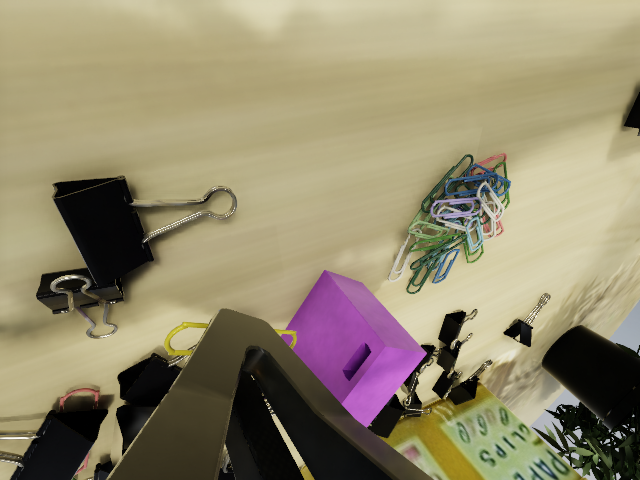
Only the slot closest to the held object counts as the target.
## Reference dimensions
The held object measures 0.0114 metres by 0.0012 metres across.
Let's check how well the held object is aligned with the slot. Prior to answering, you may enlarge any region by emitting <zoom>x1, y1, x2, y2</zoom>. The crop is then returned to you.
<zoom>270, 290, 400, 420</zoom>
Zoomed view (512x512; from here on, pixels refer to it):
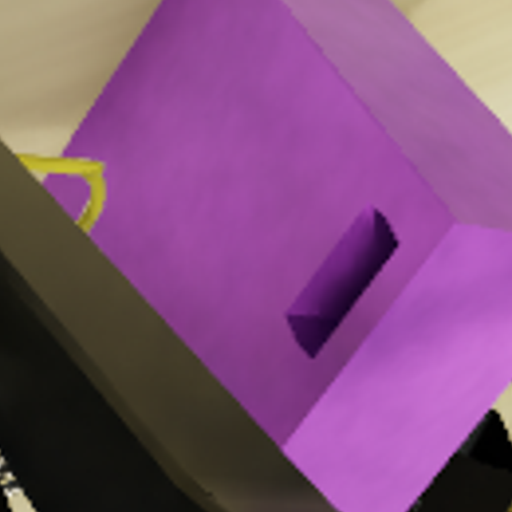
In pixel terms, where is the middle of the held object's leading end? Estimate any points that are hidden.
(94, 218)
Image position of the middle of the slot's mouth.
(340, 280)
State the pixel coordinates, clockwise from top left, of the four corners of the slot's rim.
(371, 197), (402, 240), (309, 363), (281, 317)
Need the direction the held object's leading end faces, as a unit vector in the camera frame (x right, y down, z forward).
[0.67, 0.27, 0.69]
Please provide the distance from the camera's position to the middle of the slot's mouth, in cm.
12.4 cm
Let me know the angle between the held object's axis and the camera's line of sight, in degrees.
46.7
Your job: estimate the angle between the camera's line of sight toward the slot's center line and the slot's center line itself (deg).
41.3
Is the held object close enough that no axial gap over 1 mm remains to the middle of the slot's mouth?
No
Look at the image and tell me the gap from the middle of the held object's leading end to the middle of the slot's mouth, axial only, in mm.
28.1
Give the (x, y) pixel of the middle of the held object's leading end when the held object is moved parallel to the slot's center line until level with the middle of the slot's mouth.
(323, 248)
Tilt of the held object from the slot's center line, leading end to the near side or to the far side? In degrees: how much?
5.7° to the far side
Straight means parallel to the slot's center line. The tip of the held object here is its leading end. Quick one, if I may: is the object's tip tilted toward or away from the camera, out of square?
Away
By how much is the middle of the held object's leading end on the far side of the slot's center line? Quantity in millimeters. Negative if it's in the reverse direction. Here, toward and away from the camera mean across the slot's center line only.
2.4
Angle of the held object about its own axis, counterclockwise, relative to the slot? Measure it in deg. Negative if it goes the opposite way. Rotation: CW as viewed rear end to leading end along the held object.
3.2
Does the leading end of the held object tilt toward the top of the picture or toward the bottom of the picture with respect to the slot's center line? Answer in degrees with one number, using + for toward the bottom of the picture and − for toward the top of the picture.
-3.7
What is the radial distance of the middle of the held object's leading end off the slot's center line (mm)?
3.6
